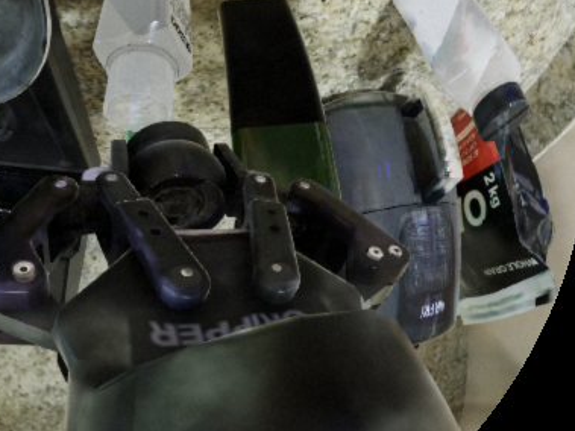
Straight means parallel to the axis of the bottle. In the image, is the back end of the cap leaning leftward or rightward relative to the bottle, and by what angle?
Rightward, 9.1°

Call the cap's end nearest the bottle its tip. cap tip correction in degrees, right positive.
9.1

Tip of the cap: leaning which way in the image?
Left

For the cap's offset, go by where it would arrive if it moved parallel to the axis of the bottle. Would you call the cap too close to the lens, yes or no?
Yes

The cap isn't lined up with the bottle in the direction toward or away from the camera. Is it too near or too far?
Too near

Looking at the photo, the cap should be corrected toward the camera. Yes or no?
No

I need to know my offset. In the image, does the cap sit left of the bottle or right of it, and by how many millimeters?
Right of it, 18 mm

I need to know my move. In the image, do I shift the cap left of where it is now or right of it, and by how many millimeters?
Left of it, 18 mm

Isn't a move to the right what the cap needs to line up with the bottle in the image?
No

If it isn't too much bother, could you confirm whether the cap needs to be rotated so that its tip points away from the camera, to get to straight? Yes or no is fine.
No

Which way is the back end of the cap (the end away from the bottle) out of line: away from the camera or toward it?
Toward it

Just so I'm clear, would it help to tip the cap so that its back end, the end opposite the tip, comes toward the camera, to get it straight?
No
